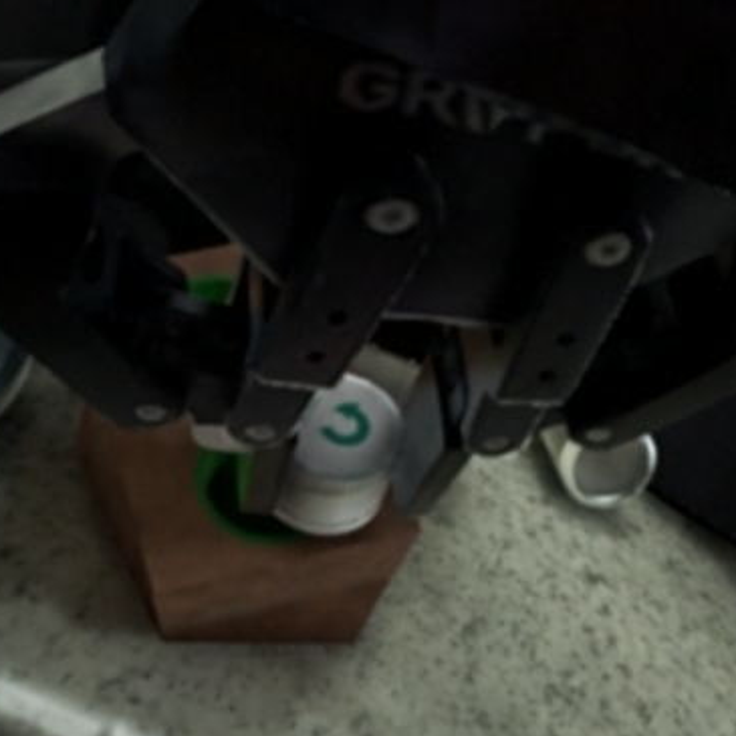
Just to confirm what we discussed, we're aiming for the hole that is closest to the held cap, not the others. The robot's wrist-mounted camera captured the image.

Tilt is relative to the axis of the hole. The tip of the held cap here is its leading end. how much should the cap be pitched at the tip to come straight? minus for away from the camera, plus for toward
-6°
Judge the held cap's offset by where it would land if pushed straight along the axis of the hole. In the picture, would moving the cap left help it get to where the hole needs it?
Yes
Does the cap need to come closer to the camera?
No.
